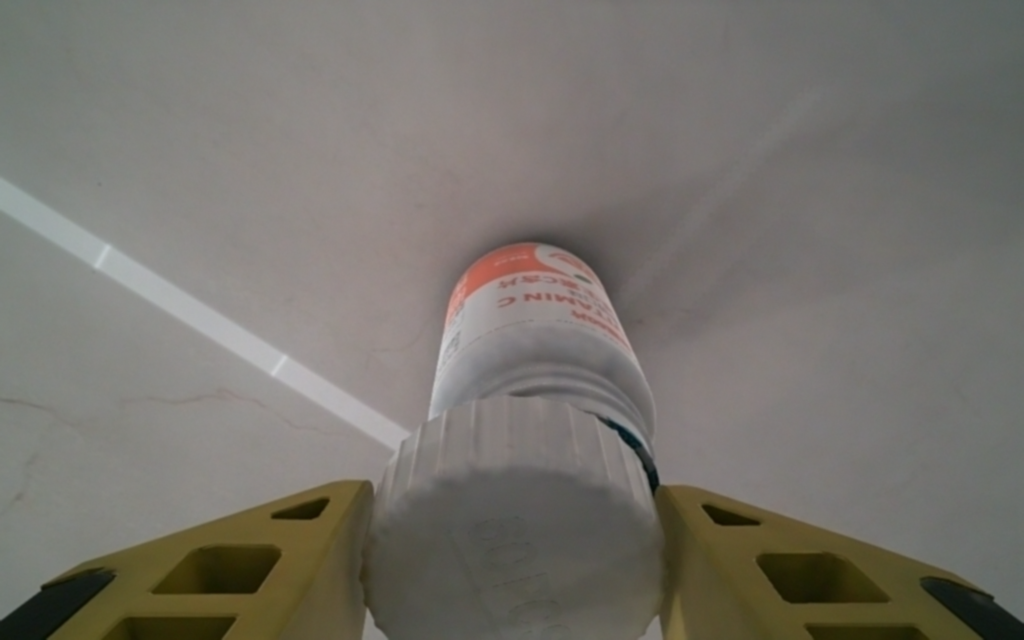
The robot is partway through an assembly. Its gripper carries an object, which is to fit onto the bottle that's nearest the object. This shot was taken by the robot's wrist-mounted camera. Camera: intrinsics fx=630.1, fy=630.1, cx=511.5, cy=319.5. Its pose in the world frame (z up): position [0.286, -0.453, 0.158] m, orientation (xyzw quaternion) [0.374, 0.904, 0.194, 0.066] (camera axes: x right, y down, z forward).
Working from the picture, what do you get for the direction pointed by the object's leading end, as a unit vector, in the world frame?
[-0.02, -0.01, -1.00]
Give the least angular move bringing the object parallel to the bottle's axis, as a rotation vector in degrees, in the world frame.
[0, -1, 0]
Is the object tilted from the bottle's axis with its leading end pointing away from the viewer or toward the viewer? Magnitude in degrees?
Toward, 1.0°
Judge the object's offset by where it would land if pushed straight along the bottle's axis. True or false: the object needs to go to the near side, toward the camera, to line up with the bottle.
False
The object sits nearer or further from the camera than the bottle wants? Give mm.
Nearer, 2 mm.
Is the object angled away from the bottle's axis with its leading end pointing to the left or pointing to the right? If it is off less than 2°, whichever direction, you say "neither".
neither
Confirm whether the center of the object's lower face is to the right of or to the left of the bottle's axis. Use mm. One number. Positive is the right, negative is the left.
-6
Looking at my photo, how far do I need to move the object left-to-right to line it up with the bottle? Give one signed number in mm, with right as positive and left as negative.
+6 mm
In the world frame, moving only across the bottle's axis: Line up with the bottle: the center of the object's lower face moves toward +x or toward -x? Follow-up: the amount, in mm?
-x, 3 mm
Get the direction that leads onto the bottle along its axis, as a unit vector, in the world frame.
[0.00, 0.00, -1.00]
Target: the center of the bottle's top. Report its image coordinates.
[551, 504]
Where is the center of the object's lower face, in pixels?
[513, 510]
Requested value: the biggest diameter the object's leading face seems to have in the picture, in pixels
271 px
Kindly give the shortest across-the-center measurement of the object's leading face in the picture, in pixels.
213 px
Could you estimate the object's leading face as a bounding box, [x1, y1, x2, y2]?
[377, 393, 648, 607]
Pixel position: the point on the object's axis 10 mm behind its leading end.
[514, 559]
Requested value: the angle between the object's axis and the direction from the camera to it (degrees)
41.5°
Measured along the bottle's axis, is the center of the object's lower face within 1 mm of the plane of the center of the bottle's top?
No
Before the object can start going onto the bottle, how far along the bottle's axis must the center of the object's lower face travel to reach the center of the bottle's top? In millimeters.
3 mm
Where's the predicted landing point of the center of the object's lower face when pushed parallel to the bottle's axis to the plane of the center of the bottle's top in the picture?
[512, 496]
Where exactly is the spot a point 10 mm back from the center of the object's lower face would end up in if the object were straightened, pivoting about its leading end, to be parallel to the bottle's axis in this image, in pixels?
[515, 558]
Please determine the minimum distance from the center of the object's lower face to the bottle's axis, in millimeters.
7 mm
